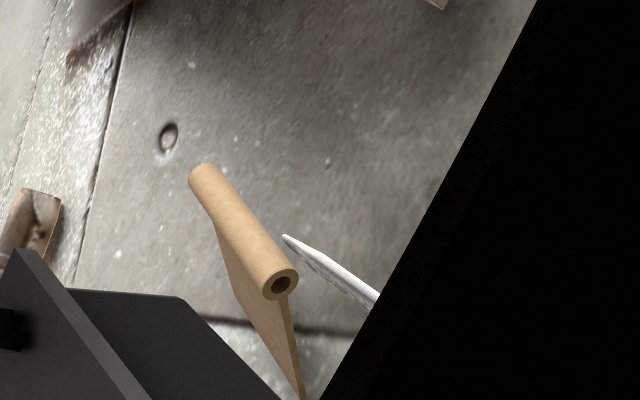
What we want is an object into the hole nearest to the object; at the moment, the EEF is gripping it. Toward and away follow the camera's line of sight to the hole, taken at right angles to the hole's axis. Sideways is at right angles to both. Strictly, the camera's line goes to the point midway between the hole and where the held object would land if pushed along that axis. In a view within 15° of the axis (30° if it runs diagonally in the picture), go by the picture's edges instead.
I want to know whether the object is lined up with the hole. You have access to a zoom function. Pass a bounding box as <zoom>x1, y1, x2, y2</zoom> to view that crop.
<zoom>230, 110, 420, 300</zoom>
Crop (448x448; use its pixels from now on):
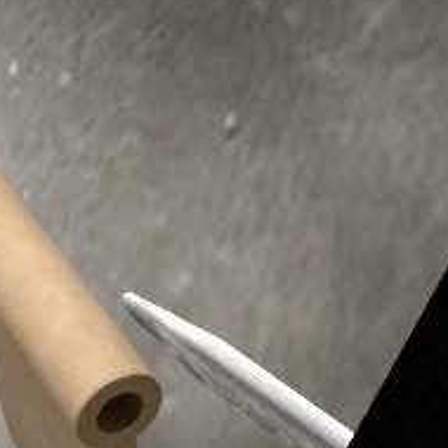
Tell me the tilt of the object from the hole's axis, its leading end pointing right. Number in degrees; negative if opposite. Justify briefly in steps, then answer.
Leading end at x=126, y=299
20 mm back along its center line: x=250, y=389
If it were straight, that would be at x=215, y=413
The difference has a component of 43.5 px right
At about 9.6 px/mm, that's 43.5 / 9.6 = 4.5 mm
Its tail end leans asin(4.5 / 20) = 13° that way, so its leading end points left
=> -13
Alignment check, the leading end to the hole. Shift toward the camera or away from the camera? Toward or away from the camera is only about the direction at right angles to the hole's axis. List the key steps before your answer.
Leading end at x=126, y=299, hole at x=119, y=412
Gap along the axis ≈ 1.5 mm
Pushed straight in, it lands at x=120, y=292
Its miss has a component of 96.1 px toward the camera
Scale that way ≈ 5.49 px/mm
Offset = 96.1 / 5.49 = 17.5 mm
=> away
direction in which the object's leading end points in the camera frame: [-0.69, -0.44, 0.58]
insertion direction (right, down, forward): [-0.50, -0.55, 0.67]
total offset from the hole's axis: 19.4 mm
